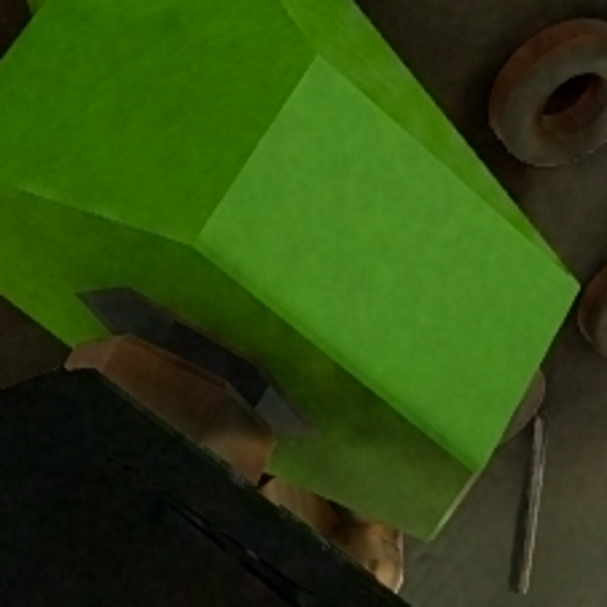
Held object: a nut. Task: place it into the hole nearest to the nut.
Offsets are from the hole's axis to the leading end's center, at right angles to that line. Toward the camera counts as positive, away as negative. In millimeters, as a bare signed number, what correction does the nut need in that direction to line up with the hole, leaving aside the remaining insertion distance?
-1.9
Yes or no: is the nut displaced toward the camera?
Yes
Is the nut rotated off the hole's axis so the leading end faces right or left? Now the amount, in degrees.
Left, 4 degrees
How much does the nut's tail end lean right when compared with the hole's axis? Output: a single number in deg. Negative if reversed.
4
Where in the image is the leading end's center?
[181, 381]
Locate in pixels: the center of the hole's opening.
[196, 363]
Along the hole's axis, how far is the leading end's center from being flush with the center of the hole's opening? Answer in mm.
2.5 mm
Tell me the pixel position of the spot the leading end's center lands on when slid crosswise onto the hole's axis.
[181, 387]
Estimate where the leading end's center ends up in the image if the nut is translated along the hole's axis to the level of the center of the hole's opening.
[196, 357]
